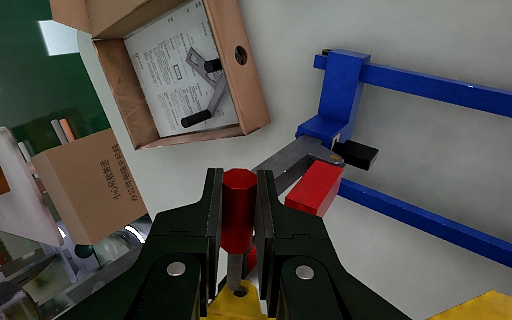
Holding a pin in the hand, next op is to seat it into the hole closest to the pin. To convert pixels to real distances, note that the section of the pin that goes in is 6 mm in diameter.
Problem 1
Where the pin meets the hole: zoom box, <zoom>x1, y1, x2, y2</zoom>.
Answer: <zoom>170, 190, 300, 320</zoom>
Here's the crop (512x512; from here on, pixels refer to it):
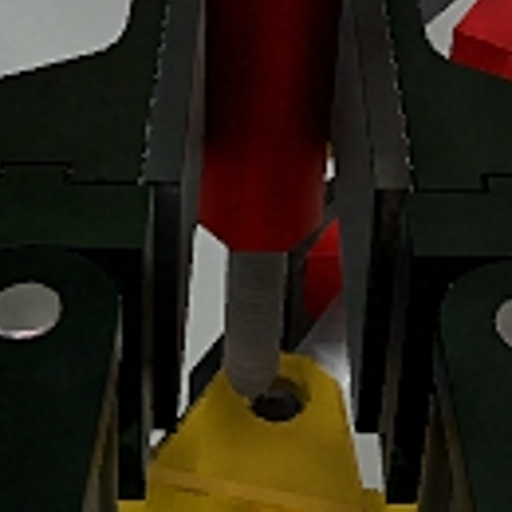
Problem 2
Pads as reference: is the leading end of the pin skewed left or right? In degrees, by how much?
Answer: 0°
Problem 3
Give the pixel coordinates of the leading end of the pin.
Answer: x=250, y=379
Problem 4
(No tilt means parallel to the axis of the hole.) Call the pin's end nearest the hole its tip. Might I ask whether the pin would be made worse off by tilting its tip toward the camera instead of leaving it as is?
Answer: No
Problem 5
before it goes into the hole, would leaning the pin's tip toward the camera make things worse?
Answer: no
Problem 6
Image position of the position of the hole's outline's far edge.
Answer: x=278, y=372
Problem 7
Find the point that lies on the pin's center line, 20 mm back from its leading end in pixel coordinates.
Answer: x=257, y=249
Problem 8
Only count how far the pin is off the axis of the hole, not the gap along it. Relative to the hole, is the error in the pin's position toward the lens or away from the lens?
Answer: Toward the lens
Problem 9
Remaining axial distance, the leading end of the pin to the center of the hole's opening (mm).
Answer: 11.3 mm
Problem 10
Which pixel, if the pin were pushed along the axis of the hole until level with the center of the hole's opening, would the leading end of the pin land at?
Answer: x=245, y=449
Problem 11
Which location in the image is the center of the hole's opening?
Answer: x=276, y=395
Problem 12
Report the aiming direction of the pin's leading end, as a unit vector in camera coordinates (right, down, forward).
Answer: [-0.07, 0.85, 0.53]
